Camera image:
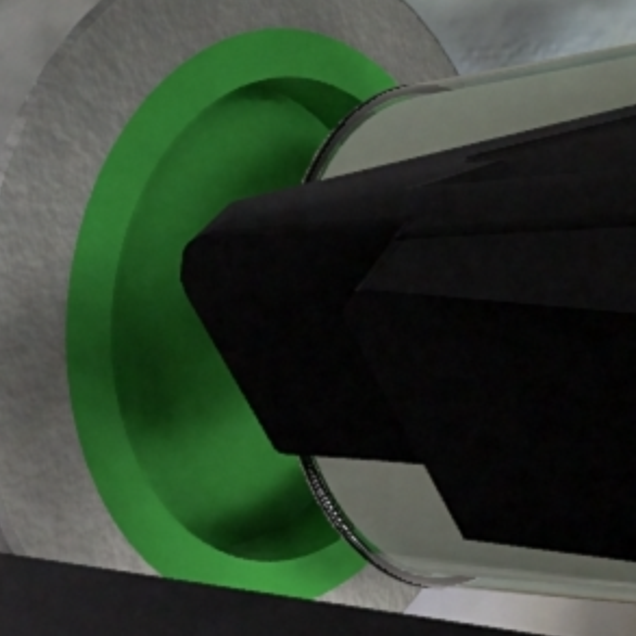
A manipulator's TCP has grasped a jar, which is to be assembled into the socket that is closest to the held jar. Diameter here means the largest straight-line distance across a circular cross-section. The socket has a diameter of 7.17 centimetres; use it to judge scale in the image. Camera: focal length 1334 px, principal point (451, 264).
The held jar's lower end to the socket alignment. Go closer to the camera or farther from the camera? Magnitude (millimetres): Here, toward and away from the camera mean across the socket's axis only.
4.8 mm closer

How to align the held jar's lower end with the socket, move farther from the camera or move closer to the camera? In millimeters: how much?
4.8 mm closer

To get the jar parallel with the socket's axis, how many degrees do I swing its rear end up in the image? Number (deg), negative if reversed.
-6

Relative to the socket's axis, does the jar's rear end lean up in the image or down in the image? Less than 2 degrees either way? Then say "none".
Up

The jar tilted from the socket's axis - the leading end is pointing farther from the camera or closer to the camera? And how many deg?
0 degrees
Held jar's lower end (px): (445, 332)
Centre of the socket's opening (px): (303, 318)
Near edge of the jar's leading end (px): (271, 320)
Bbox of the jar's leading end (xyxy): [273, 84, 573, 588]
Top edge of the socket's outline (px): (321, 80)
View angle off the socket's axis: 47 degrees
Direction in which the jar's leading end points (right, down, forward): [-0.81, 0.07, 0.58]
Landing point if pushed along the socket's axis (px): (324, 324)
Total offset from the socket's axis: 4.8 mm
